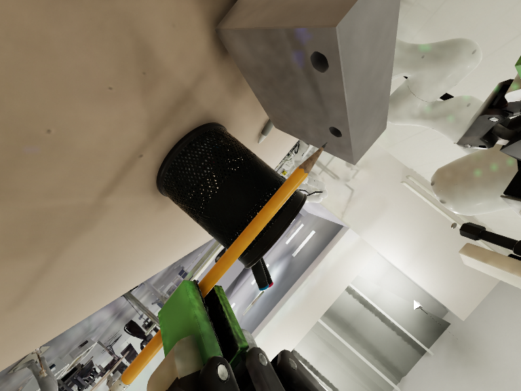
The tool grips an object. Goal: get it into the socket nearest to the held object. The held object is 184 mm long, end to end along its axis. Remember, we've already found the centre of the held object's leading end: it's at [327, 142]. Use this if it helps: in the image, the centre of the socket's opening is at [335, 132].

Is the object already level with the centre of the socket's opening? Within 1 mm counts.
no
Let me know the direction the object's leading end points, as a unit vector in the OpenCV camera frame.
[0.65, -0.76, -0.02]
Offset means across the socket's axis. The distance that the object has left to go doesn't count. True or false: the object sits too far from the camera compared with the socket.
True
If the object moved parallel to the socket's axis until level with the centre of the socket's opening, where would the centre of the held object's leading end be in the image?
[334, 134]
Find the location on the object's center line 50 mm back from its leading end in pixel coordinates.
[266, 214]
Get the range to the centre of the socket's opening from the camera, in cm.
10.7 cm
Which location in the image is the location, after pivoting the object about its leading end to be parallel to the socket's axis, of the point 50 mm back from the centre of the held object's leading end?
[266, 214]
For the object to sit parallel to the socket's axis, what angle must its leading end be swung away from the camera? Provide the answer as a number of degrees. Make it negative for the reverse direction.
-0.4
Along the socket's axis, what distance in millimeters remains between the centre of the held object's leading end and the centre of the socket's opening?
5.7 mm
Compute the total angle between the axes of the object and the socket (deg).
0.5 degrees
